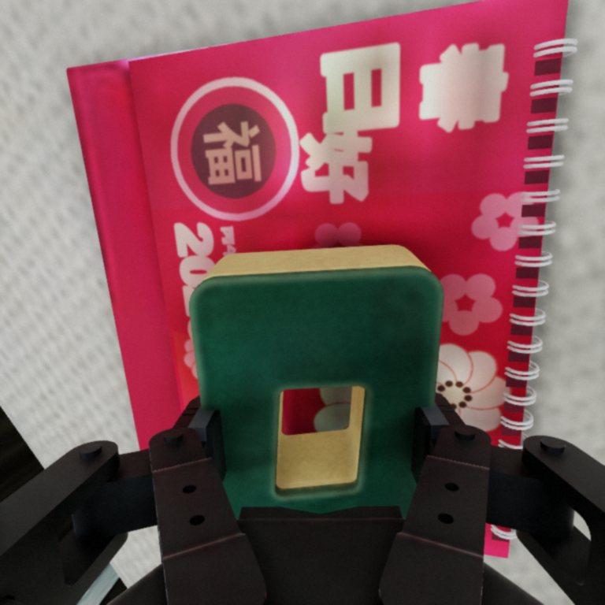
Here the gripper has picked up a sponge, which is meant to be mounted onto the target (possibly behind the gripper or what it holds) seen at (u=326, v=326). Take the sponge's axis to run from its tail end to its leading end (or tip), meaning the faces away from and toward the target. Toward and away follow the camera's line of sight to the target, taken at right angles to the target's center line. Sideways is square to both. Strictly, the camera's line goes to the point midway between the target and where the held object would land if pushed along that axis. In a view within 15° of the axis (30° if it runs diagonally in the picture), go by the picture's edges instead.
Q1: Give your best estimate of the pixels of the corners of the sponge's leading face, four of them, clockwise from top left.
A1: [211, 248], [416, 243], [400, 511], [237, 512]

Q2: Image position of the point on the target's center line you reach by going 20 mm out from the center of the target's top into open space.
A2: [314, 347]

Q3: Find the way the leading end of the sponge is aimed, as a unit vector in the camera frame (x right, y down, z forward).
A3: [0.02, -0.33, 0.94]

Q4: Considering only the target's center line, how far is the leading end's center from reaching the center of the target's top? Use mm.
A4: 19 mm

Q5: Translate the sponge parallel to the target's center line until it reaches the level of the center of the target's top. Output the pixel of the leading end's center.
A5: [327, 371]

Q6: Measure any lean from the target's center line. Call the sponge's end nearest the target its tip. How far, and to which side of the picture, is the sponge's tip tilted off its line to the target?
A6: 13.4° to the left

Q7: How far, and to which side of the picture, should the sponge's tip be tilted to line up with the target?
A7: 13.4° to the right

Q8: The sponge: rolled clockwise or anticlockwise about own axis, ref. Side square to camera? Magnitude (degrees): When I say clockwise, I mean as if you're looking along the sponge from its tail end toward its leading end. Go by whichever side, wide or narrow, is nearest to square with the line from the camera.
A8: Clockwise, 0.4°

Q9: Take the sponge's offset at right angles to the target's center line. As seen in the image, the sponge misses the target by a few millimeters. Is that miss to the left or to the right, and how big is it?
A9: To the right, 9 mm

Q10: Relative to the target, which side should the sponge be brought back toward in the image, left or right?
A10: Left

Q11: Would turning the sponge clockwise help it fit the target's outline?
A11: No.

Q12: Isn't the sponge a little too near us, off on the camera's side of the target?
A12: No

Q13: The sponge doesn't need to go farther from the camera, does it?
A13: No, it doesn't.
